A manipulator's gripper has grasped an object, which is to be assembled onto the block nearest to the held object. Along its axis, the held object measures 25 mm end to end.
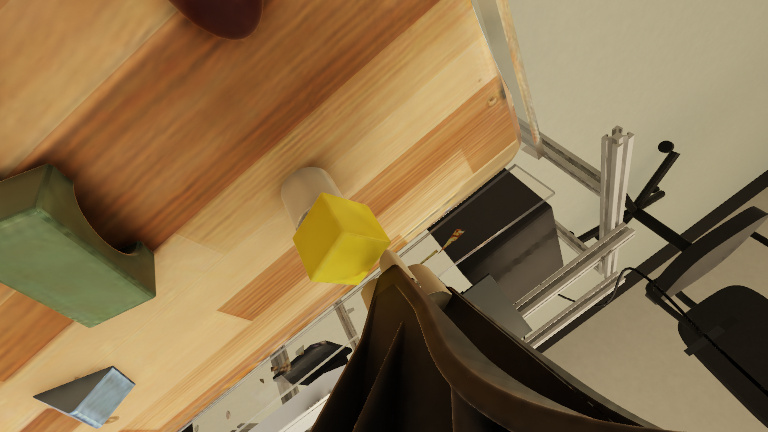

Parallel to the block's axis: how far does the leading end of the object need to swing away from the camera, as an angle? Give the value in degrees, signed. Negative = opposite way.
-27
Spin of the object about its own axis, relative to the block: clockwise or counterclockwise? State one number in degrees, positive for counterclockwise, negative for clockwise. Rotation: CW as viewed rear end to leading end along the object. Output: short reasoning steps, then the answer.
Across its leading end, its midline runs from (382, 303) to (408, 257)
Matched to the block, that would run from (382, 303) to (407, 257)
So it's rolled about 2° clockwise
Final answer: -2
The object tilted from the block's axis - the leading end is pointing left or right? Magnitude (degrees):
Right, 1 degree
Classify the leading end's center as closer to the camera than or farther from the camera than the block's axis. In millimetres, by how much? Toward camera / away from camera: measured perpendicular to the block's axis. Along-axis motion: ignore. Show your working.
Leading end at (395, 280), block at (352, 262)
Gap along the axis ≈ 13.1 mm
Pushed straight on, it lands at (382, 259)
Its miss has a component of 12.9 px farther from the camera
Scale that way ≈ 1.25 px/mm
Offset = 12.9 / 1.25 = 10.3 mm
Final answer: Farther, 10.3 mm
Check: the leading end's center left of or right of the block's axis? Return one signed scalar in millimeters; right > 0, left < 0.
12.1
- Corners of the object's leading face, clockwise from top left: (385, 247), (430, 267), (404, 311), (358, 294)
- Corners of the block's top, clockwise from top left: (345, 233), (393, 242), (359, 286), (310, 282)
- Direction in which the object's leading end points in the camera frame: [-0.27, -0.30, 0.92]
